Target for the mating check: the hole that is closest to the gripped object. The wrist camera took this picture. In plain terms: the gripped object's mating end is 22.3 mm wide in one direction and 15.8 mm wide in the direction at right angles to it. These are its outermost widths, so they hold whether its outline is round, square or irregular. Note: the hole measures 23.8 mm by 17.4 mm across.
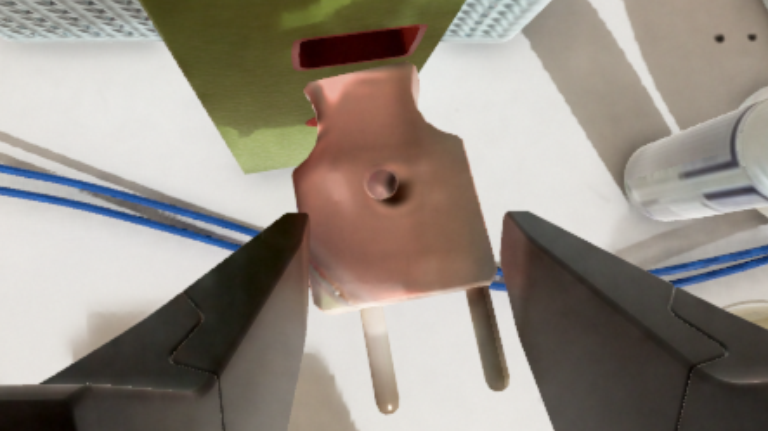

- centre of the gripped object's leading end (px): (362, 83)
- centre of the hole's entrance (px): (357, 48)
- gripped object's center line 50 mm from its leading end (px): (410, 345)
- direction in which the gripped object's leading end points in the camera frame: [-0.17, -0.92, 0.36]
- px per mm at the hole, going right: 4.9
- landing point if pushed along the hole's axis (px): (356, 48)
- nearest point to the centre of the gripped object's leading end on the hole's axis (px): (363, 83)
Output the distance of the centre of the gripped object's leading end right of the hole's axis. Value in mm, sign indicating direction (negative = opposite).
-0.2
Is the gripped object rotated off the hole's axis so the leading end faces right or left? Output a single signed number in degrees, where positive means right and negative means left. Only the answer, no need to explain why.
0
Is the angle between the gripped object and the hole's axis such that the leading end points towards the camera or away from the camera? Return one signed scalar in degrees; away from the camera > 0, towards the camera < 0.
10
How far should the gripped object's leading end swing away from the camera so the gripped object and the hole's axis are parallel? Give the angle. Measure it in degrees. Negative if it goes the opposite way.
-10
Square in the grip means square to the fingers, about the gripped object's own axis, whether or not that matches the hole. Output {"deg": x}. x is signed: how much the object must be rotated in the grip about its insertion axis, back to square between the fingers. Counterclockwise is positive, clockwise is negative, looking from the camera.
{"deg": -10}
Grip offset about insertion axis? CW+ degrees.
-10°
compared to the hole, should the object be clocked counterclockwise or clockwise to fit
clockwise
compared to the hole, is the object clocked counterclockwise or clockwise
counterclockwise
